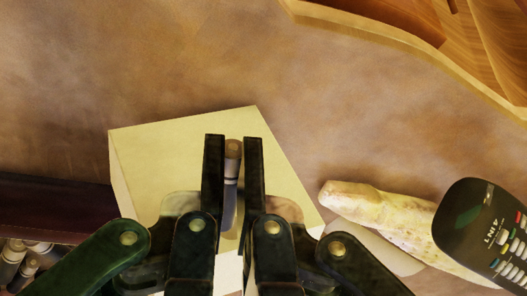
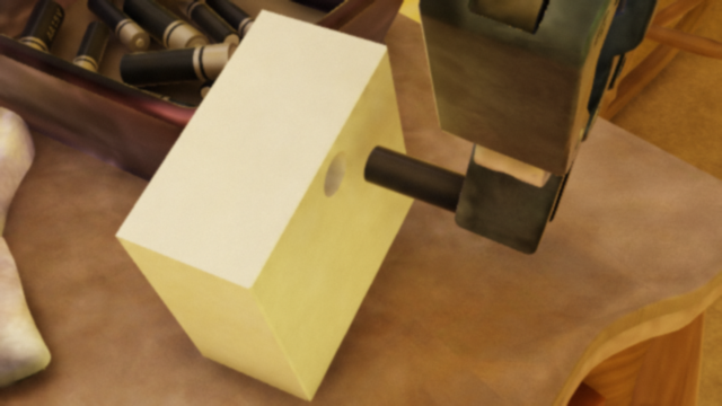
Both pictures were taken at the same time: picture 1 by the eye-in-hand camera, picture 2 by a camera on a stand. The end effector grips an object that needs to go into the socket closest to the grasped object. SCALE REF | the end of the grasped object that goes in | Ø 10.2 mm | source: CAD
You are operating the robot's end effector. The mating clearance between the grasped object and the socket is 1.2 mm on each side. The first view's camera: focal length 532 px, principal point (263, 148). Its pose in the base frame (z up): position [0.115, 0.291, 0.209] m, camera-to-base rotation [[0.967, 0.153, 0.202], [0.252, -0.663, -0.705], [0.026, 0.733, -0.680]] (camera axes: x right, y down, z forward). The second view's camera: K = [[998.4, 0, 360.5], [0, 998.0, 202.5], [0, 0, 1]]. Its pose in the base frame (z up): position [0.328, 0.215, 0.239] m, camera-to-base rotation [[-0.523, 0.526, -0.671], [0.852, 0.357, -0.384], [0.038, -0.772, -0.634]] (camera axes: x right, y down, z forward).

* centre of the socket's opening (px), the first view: (230, 227)
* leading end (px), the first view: (221, 222)
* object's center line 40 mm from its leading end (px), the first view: (231, 155)
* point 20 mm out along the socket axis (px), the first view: (237, 198)
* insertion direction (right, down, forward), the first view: [-0.17, 0.67, 0.72]
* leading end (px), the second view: (371, 162)
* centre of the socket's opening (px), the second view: (335, 174)
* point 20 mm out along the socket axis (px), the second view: (404, 198)
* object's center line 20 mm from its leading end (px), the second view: (442, 187)
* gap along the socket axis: 8 mm
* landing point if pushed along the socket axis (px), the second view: (344, 154)
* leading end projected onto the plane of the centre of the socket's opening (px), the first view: (219, 233)
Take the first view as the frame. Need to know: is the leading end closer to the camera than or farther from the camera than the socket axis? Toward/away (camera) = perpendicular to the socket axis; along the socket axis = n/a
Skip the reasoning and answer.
closer
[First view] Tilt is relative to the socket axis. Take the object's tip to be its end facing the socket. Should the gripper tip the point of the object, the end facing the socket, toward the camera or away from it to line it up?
Away from it
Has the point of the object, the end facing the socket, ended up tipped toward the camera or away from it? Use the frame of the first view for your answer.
Toward the camera
